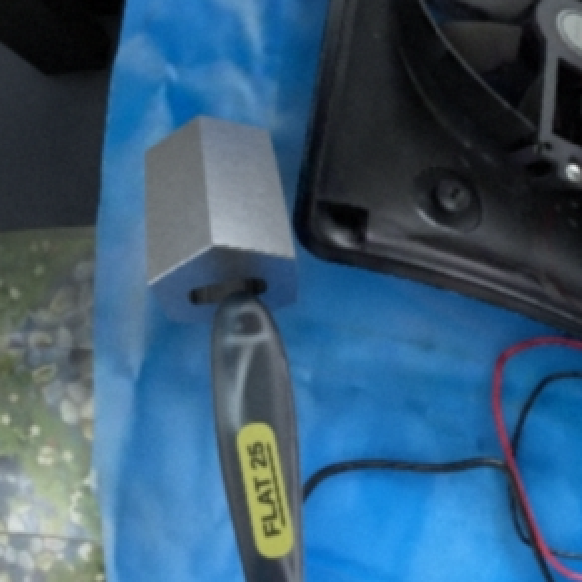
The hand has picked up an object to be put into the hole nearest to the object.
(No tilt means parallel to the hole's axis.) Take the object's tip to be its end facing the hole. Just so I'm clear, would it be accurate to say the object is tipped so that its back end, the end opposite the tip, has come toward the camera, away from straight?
No
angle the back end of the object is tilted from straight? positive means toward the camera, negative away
-3°
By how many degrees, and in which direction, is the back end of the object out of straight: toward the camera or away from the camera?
3°, away from the camera
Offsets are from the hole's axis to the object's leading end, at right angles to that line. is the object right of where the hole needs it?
yes
